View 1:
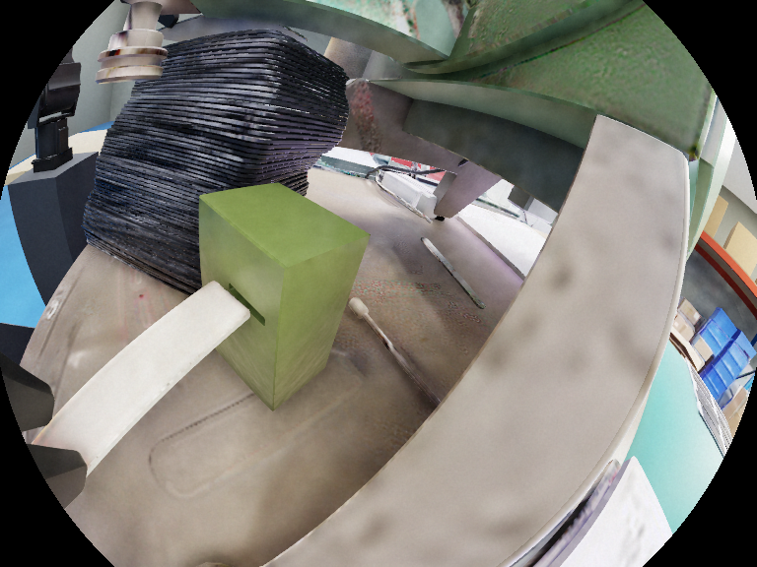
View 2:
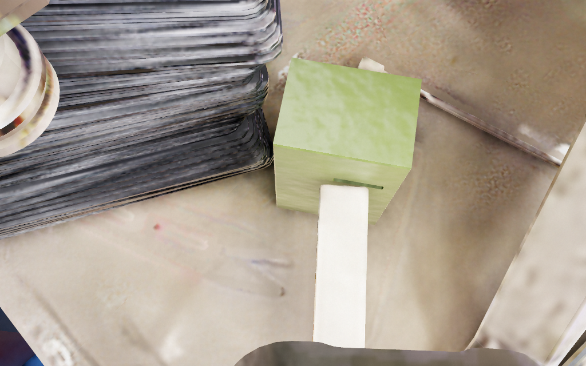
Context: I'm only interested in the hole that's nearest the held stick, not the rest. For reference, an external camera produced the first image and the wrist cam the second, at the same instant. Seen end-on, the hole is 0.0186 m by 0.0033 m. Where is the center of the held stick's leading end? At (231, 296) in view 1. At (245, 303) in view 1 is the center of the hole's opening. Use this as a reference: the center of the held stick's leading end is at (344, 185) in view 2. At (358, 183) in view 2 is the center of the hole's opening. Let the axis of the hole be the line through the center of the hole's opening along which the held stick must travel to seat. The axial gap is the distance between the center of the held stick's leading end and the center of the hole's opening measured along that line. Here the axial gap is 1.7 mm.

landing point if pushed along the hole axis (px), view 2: (344, 181)
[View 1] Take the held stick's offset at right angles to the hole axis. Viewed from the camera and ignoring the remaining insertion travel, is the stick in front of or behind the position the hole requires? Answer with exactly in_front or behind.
behind
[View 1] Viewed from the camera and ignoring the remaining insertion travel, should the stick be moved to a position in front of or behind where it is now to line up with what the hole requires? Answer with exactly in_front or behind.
in_front
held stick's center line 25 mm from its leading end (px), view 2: (341, 254)
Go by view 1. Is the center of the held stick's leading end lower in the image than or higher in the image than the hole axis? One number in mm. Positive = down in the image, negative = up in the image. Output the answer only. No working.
-4
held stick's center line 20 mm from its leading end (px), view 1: (181, 337)
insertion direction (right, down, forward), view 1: [0.51, -0.35, 0.79]
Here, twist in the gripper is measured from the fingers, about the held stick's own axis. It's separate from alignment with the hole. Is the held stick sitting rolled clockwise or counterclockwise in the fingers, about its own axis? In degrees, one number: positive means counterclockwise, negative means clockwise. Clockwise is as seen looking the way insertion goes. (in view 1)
-4
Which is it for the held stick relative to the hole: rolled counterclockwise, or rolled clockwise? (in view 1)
clockwise
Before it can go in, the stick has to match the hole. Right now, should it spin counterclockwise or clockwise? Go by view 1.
counterclockwise
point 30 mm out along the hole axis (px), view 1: (155, 350)
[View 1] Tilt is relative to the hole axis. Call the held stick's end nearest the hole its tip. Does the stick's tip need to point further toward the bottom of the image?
Yes
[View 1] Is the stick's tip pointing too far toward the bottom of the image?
No
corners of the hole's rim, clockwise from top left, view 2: (333, 177), (384, 186), (382, 189), (332, 180)
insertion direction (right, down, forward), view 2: [0.18, -0.93, 0.33]
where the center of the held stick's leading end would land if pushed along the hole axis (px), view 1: (236, 294)
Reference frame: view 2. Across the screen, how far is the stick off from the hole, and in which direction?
5 mm to the left
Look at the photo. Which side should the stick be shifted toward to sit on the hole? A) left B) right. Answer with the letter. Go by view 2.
B
